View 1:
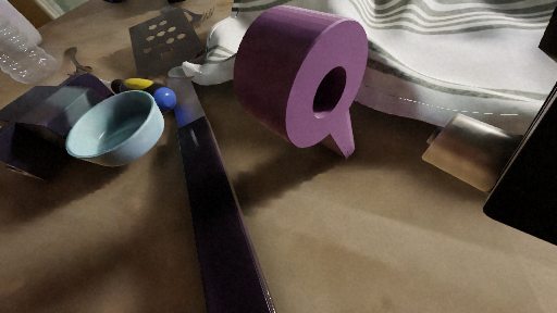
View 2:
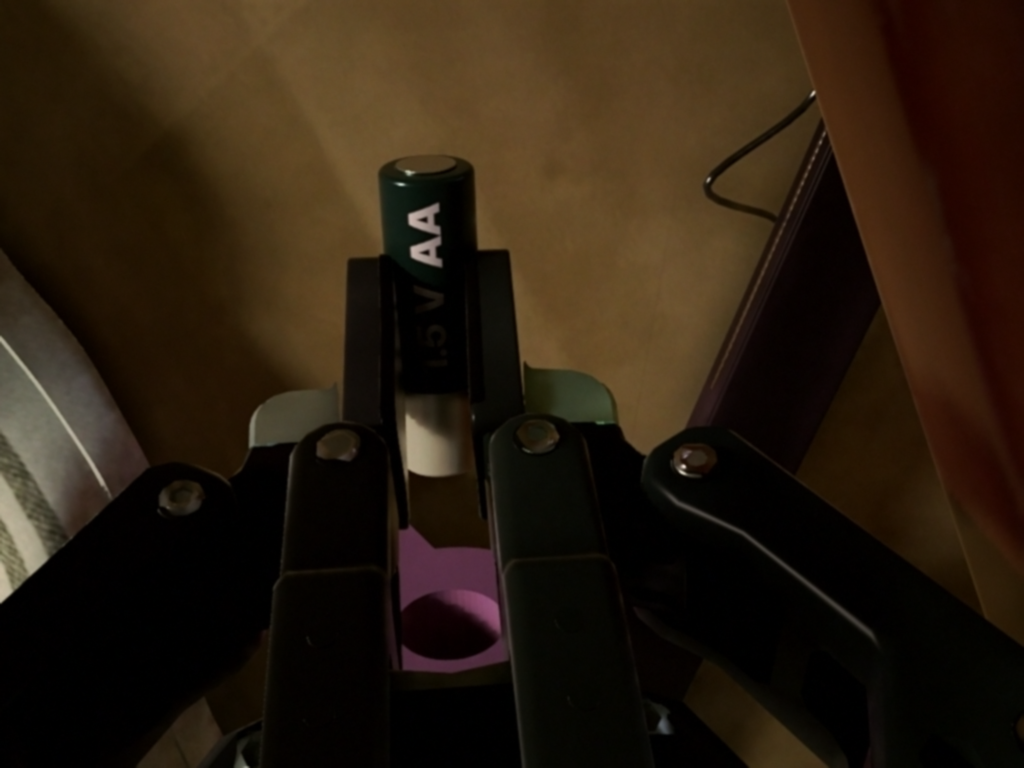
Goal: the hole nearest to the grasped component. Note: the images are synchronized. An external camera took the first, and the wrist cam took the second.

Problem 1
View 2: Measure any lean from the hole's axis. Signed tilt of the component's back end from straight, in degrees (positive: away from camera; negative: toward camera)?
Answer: +2°
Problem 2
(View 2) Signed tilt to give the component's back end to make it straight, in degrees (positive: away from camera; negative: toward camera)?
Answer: -2°
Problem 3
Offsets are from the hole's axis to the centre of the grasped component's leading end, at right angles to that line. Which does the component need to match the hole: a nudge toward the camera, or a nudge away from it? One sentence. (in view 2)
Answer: It needs a nudge away from the camera.
